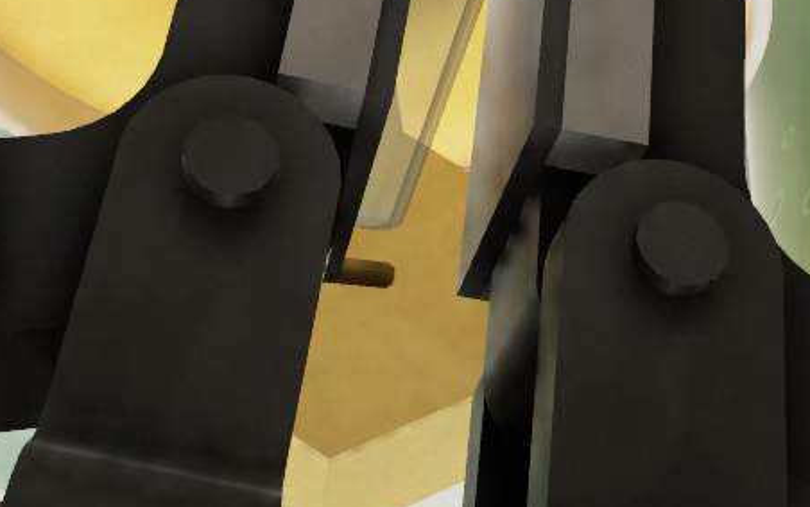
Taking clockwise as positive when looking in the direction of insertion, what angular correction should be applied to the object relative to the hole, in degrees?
-12°

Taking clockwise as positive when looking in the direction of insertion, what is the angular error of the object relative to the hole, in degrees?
12°

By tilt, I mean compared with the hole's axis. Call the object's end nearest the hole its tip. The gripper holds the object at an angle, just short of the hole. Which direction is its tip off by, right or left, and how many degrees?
Left, 4 degrees

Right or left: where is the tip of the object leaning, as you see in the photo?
left

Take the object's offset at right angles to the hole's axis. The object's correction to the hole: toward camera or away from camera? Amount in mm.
Away from camera, 1.6 mm.

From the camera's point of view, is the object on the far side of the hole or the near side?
The near side
